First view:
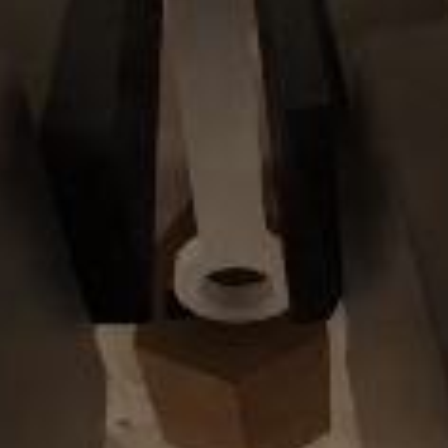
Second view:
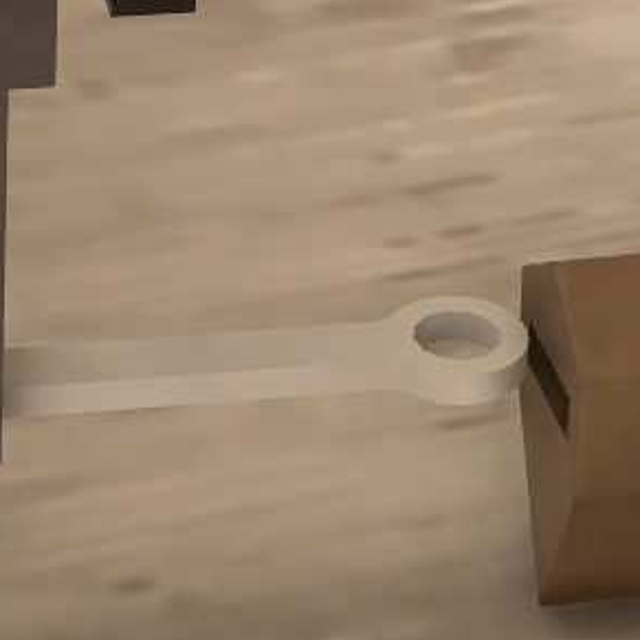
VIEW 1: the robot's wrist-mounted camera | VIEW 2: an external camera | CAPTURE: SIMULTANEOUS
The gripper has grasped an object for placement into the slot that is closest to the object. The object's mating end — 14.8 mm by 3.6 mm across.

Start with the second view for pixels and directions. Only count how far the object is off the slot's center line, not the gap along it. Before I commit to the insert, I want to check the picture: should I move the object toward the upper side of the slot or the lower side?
Move it toward the lower side in the picture.
